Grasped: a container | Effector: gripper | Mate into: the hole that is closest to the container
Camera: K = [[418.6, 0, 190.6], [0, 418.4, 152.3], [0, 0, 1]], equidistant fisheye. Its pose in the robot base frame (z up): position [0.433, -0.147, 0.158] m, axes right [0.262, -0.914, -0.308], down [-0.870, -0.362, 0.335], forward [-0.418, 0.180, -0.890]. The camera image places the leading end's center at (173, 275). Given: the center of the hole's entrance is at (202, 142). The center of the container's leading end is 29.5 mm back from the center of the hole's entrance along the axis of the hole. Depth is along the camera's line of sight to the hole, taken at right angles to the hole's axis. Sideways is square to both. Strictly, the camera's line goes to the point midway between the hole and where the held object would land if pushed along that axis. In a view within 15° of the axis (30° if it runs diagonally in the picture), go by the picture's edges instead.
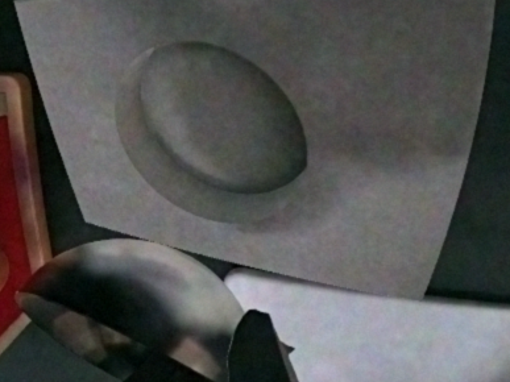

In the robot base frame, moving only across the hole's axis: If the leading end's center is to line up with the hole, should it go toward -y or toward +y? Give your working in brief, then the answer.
Move to the right ≈ -12.6 mm, along [-0.26, -0.96, 0.01]
Move further from the camera ≈ -10.1 mm, along [-0.92, 0.25, -0.29]
y: -12.6 × -0.96 + -10.1 × 0.25 = 9.6 mm
So: +y

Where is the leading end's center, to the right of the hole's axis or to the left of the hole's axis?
right

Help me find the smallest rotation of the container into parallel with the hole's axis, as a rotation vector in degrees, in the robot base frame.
[-4, 9, -2]

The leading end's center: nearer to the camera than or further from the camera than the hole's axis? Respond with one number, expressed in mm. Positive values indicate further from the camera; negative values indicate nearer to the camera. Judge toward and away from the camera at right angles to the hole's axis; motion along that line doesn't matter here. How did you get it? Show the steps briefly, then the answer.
Leading end at (173, 275), hole at (202, 142)
Gap along the axis ≈ 29.5 mm
Pushed straight in, it lands at (226, 194)
Its miss has a component of 28.7 px further from the camera
Scale that way ≈ 2.85 px/mm
Offset = 28.7 / 2.85 = 10.1 mm
So: +10.1

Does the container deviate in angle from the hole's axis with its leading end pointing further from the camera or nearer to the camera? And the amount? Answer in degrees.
nearer, 8 degrees

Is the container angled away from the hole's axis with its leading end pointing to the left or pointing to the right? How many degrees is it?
left, 6 degrees

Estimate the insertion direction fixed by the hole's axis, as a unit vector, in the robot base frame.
[0.28, -0.08, -0.96]

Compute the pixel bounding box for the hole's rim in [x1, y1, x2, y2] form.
[114, 40, 307, 223]

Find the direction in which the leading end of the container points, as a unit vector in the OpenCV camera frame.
[0.39, -0.67, 0.63]

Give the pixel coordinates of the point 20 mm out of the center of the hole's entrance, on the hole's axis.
(162, 190)

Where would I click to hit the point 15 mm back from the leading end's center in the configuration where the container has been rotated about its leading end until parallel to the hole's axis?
(137, 328)
